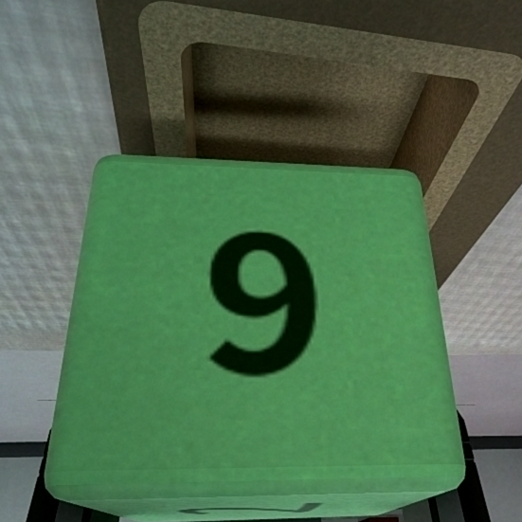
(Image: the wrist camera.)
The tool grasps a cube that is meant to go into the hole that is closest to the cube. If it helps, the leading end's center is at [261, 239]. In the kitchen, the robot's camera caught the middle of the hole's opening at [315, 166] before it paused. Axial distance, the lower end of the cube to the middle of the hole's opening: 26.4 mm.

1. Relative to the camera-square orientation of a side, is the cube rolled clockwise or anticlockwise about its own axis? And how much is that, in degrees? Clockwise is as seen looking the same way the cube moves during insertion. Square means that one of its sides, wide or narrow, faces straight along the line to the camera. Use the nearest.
2 degrees clockwise
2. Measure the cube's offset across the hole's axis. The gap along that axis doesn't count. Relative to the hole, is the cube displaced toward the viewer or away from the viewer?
Toward the viewer
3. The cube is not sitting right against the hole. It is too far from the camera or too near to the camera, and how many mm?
Too near to the camera, by 1 mm.
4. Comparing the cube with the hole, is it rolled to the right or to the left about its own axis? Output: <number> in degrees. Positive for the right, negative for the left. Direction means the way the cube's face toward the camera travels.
-4
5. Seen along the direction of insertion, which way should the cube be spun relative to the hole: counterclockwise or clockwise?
It should be spun clockwise.
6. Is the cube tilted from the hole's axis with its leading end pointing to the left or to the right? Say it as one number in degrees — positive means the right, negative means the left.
+1
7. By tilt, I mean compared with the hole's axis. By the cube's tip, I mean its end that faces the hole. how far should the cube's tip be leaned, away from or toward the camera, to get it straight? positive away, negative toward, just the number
+3°
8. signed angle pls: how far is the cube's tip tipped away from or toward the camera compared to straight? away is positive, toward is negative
-3°
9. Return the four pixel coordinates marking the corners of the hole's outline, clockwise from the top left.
[181, 40], [492, 77], [397, 244], [186, 232]
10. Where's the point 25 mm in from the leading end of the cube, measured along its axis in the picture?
[261, 321]
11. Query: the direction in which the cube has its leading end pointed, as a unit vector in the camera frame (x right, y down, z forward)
[-0.04, -0.91, 0.42]
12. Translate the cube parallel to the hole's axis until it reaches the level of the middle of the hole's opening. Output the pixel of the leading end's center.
[260, 167]
